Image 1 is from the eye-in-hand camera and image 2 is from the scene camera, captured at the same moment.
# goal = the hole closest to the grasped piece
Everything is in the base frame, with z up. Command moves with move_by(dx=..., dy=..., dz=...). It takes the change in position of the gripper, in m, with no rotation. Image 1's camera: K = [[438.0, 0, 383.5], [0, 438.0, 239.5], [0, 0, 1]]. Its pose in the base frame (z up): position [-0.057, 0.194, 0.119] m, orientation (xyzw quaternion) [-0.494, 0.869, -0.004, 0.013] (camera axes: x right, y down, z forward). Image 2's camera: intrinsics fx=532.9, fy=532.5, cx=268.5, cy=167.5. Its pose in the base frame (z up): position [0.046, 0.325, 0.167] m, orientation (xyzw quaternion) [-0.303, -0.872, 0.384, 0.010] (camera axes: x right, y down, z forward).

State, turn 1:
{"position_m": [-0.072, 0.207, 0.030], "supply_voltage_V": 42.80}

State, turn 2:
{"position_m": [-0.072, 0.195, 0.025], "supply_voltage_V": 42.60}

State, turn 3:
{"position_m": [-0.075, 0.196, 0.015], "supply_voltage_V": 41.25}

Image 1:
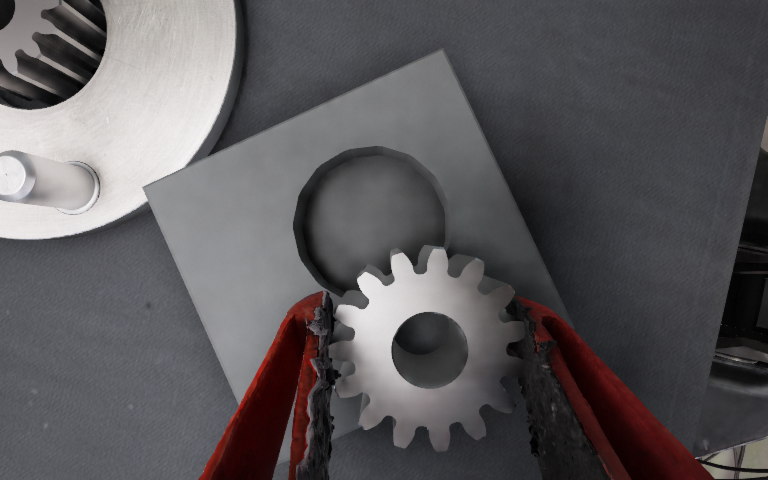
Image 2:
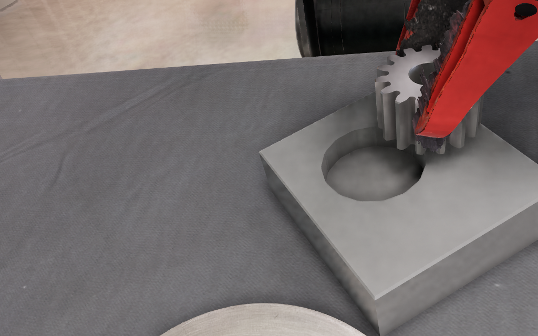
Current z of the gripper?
0.015
